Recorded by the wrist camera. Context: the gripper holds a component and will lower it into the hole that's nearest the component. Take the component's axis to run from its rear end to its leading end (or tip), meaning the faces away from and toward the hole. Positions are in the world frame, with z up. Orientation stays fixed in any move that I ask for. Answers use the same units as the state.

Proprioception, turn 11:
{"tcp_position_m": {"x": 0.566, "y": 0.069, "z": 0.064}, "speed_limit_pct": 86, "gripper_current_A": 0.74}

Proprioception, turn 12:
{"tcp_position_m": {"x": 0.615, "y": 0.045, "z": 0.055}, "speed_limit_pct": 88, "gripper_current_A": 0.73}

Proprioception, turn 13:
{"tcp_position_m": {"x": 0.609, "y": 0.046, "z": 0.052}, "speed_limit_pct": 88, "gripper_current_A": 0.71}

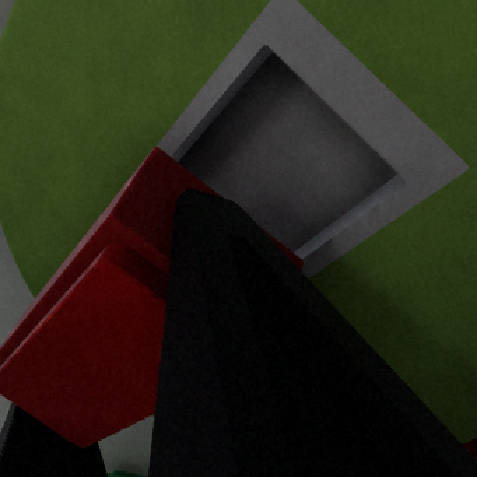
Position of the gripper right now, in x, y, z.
{"x": 0.609, "y": 0.046, "z": 0.052}

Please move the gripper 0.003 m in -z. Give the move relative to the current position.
{"x": 0.000, "y": 0.000, "z": -0.003}

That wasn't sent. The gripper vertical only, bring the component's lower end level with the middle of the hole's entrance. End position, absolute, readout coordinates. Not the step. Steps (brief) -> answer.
Now at {"x": 0.609, "y": 0.046, "z": 0.052}
Move by {"x": 0.000, "y": 0.000, "z": -0.013}
x: 0.609 + 0.000 = 0.609
y: 0.046 + 0.000 = 0.046
z: 0.052 - 0.013 = 0.039
=> {"x": 0.609, "y": 0.046, "z": 0.039}
